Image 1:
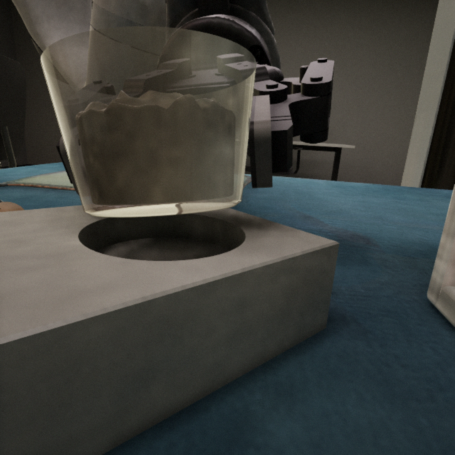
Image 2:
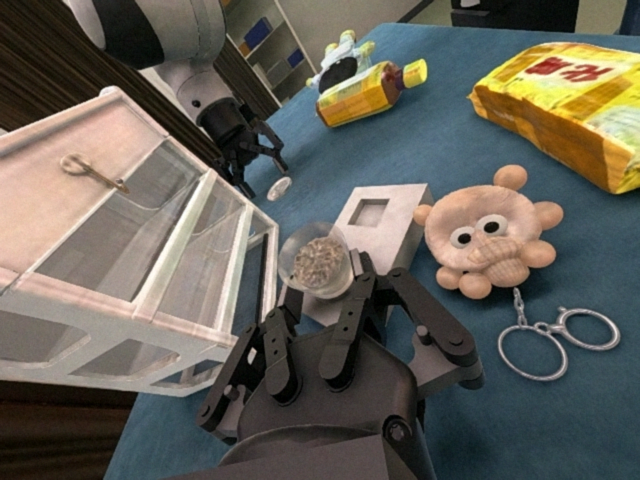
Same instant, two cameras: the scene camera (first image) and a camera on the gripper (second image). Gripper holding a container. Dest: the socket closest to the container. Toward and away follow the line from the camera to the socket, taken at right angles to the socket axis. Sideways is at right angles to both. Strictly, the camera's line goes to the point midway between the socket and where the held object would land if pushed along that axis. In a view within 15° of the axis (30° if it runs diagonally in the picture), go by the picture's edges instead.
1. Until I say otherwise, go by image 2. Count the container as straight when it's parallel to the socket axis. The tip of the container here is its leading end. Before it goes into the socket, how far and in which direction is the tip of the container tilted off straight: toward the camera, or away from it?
9° away from the camera
